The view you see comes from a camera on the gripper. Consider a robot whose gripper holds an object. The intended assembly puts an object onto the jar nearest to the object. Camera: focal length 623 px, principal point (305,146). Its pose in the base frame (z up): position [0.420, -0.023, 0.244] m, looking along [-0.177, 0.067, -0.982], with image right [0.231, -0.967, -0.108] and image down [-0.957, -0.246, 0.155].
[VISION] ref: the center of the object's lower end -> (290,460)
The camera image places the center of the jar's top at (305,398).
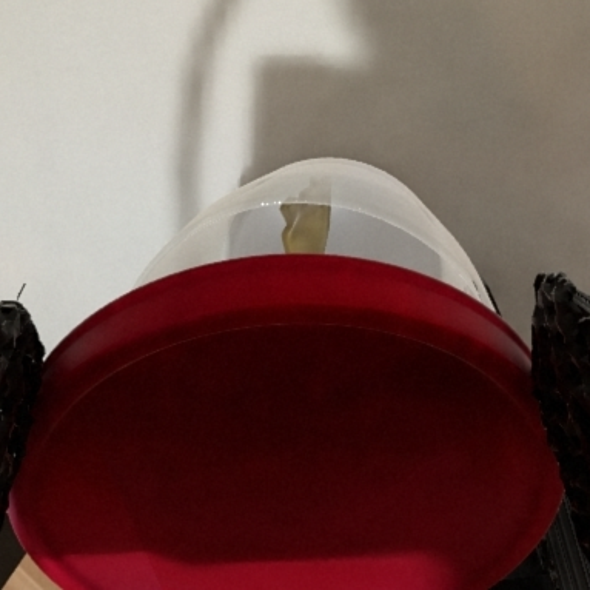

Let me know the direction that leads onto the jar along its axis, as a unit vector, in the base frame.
[0.00, 0.00, -1.00]
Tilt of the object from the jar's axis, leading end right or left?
Left
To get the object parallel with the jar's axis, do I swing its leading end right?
Yes
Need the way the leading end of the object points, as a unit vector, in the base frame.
[0.29, 0.22, -0.93]
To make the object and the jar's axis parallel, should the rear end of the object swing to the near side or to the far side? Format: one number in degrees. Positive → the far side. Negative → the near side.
-18
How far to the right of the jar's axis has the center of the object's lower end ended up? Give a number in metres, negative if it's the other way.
0.000
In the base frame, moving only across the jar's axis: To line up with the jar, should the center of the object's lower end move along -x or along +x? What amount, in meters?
0.000 m
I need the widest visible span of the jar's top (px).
414
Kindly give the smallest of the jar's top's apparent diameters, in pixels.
373
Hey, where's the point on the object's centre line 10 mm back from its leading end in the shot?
(292,513)
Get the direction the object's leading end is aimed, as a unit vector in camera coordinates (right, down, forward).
[-0.05, -0.47, 0.88]
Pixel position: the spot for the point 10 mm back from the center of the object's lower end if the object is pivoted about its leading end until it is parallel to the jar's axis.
(283,498)
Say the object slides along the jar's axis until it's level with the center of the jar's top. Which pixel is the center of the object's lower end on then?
(303,399)
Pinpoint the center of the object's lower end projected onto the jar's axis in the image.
(293,460)
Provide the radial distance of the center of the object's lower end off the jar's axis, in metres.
0.000
